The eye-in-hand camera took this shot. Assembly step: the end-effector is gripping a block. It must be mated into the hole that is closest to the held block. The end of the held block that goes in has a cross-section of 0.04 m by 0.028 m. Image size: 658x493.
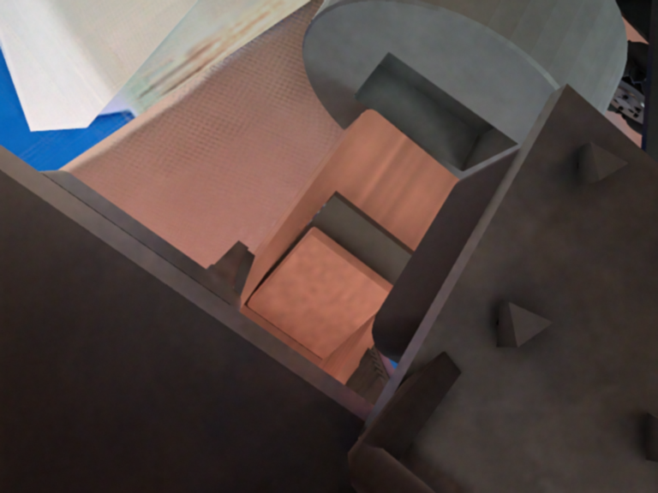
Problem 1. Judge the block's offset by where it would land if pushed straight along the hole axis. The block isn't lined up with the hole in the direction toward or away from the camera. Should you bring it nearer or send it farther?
Nearer

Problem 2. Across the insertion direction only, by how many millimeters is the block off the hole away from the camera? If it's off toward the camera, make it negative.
+23.1 mm

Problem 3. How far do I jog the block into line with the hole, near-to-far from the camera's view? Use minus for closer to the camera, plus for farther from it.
-23.1 mm

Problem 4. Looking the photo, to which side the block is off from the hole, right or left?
Left

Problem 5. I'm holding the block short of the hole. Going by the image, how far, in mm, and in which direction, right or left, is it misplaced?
1.5 mm, left

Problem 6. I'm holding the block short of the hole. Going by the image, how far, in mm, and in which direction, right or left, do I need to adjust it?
1.5 mm, right

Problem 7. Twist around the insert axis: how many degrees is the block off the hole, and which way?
2°, clockwise

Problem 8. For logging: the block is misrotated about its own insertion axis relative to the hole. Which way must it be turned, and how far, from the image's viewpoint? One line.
counterclockwise 2 degrees

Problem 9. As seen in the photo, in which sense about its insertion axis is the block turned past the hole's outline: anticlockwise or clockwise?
clockwise

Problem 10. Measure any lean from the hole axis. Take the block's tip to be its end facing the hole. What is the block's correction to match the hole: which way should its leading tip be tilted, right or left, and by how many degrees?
Left, 5 degrees

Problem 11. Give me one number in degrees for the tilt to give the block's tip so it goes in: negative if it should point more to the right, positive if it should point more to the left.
+5°
